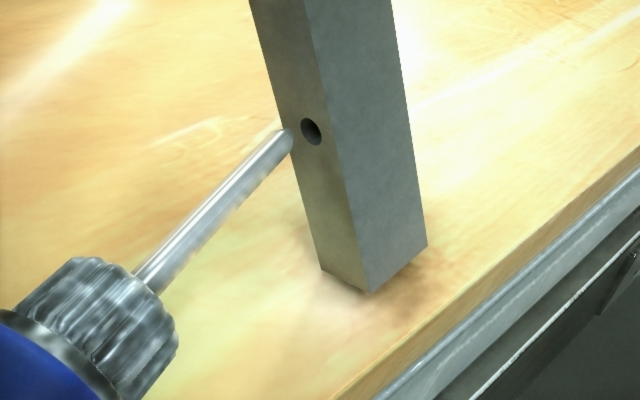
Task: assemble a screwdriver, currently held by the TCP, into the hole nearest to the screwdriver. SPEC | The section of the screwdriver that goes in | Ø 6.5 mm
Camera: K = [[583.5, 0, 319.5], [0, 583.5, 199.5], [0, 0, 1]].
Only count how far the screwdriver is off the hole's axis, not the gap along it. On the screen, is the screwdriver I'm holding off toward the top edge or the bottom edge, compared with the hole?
top
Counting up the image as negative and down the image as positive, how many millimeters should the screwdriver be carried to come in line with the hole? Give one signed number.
+2 mm
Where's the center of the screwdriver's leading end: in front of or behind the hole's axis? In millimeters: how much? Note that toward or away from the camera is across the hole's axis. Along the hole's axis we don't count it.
in front, 2 mm
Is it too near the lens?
Yes
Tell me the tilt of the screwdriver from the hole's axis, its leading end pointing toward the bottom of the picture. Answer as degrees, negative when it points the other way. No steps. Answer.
-11
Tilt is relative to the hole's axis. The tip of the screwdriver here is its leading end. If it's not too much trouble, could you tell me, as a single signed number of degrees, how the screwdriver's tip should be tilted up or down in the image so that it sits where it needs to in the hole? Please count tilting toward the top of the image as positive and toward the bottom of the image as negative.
-11°
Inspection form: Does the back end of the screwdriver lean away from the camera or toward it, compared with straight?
The back end leans 15° toward the camera.
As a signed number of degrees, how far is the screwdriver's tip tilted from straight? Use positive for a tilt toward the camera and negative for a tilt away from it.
-15°
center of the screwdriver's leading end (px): [288, 133]
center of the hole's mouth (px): [310, 131]
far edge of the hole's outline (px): [303, 136]
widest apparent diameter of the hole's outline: 30 px
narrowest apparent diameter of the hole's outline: 17 px
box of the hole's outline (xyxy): [300, 117, 321, 145]
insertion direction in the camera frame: [0.71, -0.48, 0.51]
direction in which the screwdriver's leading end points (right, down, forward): [0.45, -0.57, 0.69]
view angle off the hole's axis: 56 degrees
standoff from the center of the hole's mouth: 7 mm
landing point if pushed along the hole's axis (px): [309, 121]
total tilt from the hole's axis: 19 degrees
